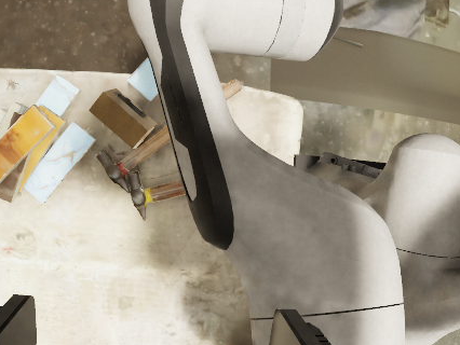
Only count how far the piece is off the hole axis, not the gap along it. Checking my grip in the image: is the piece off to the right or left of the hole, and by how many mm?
Left, 2.9 mm

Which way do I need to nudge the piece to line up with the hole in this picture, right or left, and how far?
Right, 2.9 mm
